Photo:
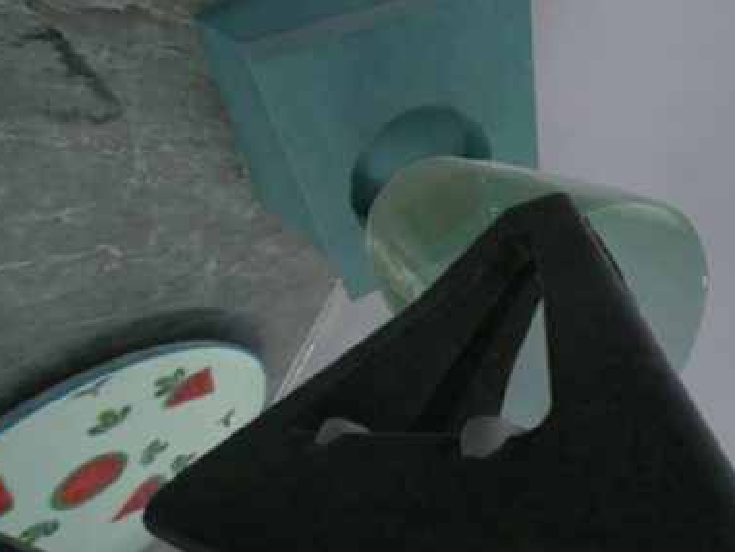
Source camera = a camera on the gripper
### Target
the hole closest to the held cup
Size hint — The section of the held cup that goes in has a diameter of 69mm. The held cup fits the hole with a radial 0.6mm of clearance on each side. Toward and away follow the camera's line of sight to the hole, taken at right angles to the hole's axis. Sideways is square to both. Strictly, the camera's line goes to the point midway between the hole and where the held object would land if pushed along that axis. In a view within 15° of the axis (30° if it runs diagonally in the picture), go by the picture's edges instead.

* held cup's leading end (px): (433, 226)
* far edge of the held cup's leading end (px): (472, 264)
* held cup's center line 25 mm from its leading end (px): (461, 249)
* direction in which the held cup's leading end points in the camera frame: [-0.42, -0.33, 0.84]
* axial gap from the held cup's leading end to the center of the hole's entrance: 21.9 mm
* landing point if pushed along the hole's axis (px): (413, 203)

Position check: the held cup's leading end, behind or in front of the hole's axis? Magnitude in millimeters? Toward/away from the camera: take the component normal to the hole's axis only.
3.6 mm behind

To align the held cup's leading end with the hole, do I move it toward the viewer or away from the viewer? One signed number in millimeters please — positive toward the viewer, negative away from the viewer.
3.6

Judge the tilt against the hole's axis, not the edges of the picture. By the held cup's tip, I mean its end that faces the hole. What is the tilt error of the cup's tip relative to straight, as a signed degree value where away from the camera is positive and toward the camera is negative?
+7°

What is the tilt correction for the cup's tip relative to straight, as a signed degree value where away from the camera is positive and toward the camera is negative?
-7°
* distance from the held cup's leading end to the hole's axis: 11.4 mm
